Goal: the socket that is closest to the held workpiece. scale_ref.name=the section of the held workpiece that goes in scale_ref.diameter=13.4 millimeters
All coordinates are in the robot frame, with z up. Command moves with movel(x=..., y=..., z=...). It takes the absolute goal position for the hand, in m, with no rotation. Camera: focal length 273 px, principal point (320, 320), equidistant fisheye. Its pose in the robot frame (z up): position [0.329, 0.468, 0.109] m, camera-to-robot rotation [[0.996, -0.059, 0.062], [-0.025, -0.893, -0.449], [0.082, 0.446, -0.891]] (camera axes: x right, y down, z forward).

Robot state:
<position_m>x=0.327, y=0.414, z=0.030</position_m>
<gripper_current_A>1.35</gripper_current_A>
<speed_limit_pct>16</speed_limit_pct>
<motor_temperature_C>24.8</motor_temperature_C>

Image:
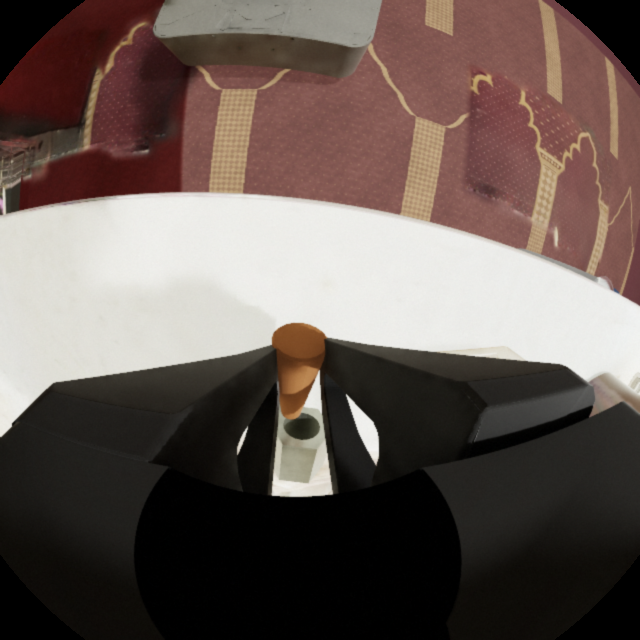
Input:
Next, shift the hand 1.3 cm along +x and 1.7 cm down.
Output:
movel(x=0.340, y=0.414, z=0.013)
